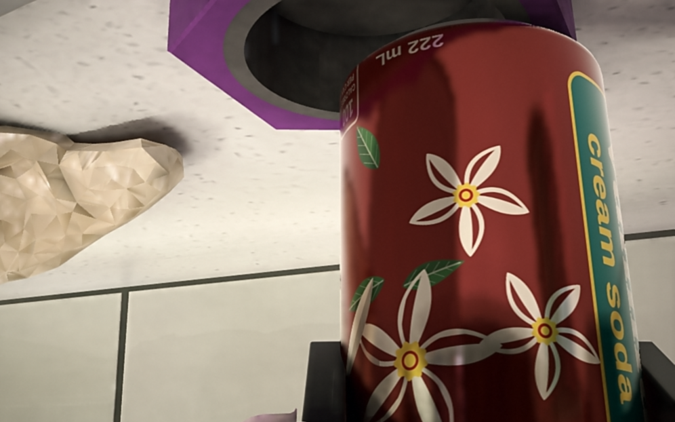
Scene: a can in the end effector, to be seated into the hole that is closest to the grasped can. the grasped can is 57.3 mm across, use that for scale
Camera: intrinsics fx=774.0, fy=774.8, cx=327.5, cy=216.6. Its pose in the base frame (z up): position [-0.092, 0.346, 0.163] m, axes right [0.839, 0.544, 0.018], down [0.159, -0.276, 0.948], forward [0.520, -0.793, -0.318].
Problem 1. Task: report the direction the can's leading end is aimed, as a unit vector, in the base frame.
[0.03, -0.01, -1.00]
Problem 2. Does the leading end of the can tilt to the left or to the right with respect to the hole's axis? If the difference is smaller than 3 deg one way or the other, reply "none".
none
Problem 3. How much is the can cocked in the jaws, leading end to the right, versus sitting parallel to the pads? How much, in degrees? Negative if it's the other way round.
0
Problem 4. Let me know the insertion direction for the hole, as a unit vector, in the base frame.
[0.00, 0.00, -1.00]
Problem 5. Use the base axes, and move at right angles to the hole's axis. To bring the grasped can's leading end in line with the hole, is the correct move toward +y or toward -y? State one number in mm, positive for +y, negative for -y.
-8.9
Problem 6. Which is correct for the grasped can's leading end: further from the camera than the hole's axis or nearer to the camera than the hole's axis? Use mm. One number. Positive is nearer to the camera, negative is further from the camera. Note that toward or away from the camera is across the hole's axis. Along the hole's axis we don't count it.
-5.6
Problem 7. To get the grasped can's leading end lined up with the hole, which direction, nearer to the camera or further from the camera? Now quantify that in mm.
5.6 mm nearer
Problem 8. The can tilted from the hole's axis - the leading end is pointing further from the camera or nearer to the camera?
further
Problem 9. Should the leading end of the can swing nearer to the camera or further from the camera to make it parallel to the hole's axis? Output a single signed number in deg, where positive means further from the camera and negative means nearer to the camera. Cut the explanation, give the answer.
-2
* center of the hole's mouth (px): (376, 55)
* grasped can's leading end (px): (466, 76)
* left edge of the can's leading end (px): (360, 83)
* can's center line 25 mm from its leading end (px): (472, 178)
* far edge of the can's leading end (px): (464, 124)
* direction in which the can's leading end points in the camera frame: [0.00, -0.94, 0.35]
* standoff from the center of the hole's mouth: 4.2 mm
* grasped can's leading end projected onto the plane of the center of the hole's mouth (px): (464, 60)
